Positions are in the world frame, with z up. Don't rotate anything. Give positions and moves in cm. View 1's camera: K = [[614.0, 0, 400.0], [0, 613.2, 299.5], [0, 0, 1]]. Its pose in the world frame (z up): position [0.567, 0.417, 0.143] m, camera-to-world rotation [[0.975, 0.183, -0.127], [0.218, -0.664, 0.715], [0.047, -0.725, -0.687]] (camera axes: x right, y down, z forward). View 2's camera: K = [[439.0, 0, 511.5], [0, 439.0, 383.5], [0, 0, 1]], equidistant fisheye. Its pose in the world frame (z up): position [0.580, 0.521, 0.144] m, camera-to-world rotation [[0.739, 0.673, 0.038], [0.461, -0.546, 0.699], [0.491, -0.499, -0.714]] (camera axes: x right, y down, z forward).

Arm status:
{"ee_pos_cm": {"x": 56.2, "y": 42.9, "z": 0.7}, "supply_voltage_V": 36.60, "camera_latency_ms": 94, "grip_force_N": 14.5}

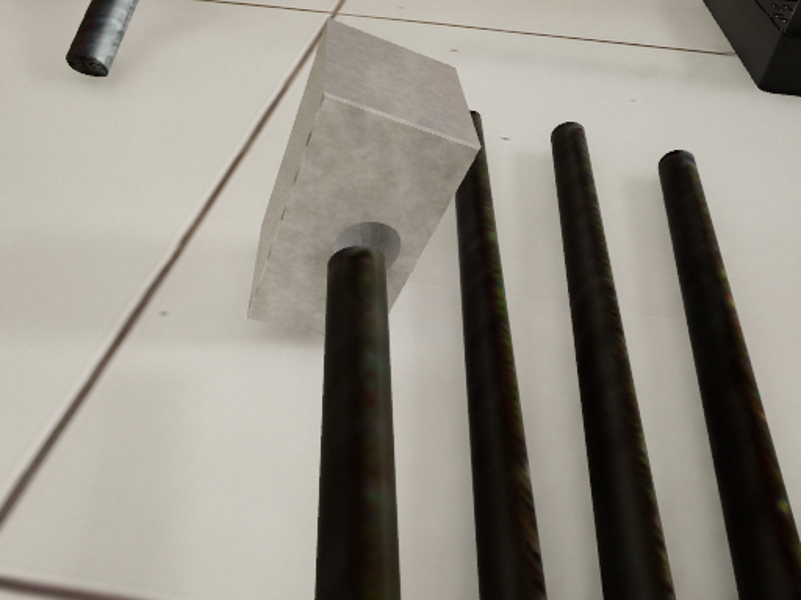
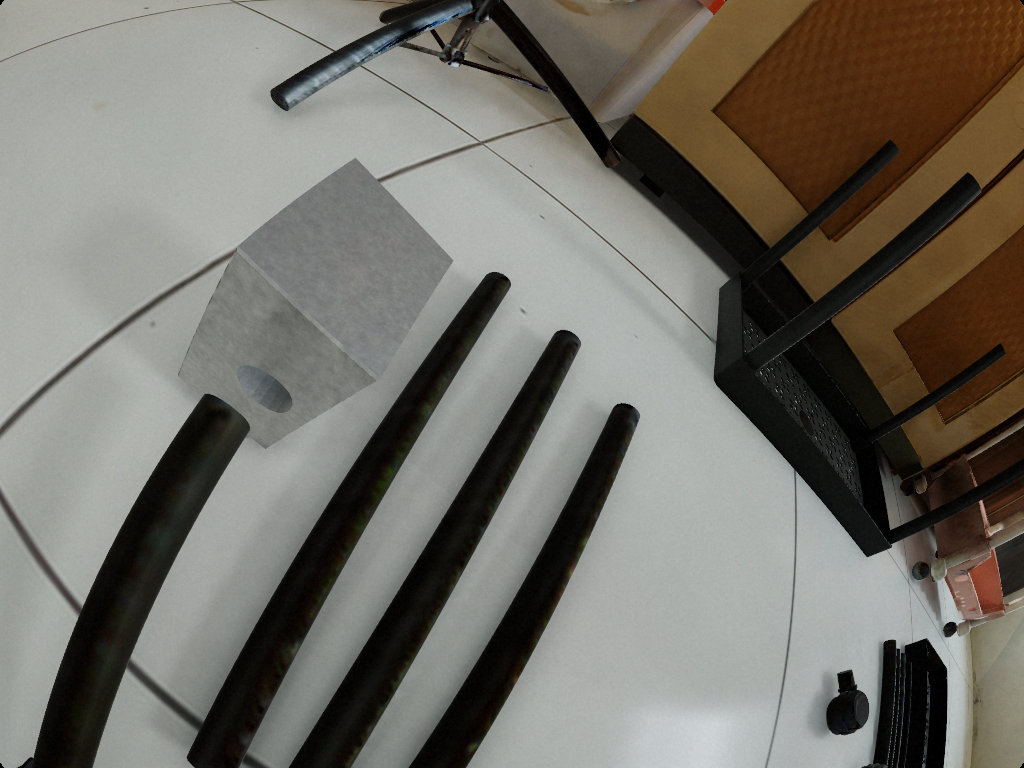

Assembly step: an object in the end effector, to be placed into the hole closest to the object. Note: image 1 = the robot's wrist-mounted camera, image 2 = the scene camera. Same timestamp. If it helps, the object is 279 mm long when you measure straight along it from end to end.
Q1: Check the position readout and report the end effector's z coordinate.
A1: 0.7

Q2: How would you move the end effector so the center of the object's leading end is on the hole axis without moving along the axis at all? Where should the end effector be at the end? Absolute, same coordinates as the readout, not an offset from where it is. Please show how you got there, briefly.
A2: Now at {"x": 56.2, "y": 42.9, "z": 0.7}
Move by {"x": 0.4, "y": 0.1, "z": -0.5}
x: 56.2 + 0.4 = 56.6
y: 42.9 + 0.1 = 43.0
z: 0.7 - 0.5 = 0.2
Answer: {"x": 56.6, "y": 43.0, "z": 0.2}
